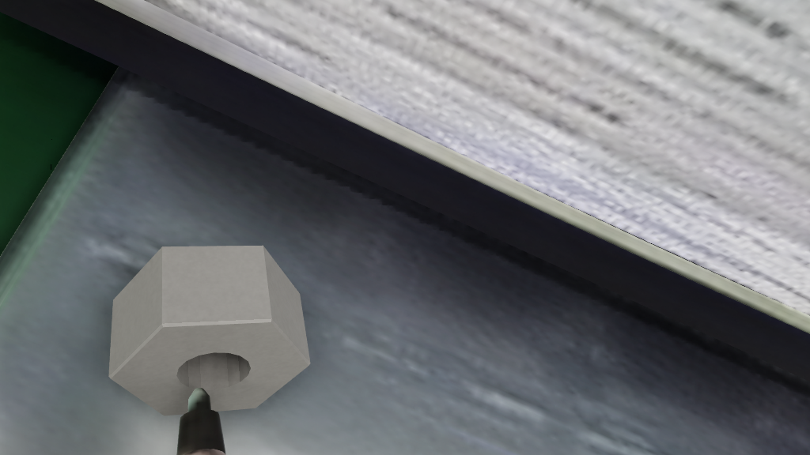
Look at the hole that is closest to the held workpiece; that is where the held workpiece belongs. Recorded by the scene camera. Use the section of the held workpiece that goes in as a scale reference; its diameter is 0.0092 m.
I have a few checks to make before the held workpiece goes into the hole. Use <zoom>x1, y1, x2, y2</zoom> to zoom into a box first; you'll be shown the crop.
<zoom>80, 255, 280, 455</zoom>
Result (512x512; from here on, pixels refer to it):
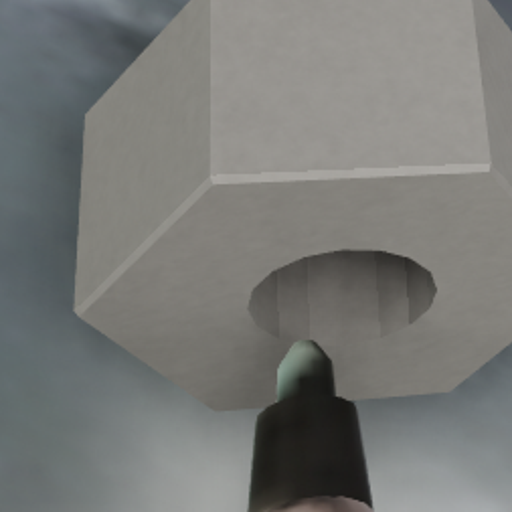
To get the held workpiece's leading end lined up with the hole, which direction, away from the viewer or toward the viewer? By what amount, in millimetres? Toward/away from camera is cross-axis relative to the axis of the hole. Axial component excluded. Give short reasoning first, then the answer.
Leading end at (304, 345), hole at (343, 299)
Gap along the axis ≈ 3.0 mm
Pushed straight in, it lands at (303, 313)
Its miss has a component of 10.8 px away from the viewer
Scale that way ≈ 6.18 px/mm
Offset = 10.8 / 6.18 = 1.7 mm
Answer: toward, 1.7 mm
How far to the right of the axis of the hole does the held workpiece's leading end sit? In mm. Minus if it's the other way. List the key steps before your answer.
Leading end at (304, 345), hole at (343, 299)
Gap along the axis ≈ 3.0 mm
Pushed straight in, it lands at (303, 313)
Its miss has a component of 40.6 px to the left
Scale that way ≈ 12.48 px/mm
Offset = 40.6 / 12.48 = 3.3 mm
Answer: -3.3
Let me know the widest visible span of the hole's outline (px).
187 px
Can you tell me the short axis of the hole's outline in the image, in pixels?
93 px
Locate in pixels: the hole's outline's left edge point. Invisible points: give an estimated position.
(247, 308)
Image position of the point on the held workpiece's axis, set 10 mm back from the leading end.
(308, 458)
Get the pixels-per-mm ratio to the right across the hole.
12.5
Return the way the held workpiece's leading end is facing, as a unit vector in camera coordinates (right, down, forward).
[-0.21, -0.75, 0.63]
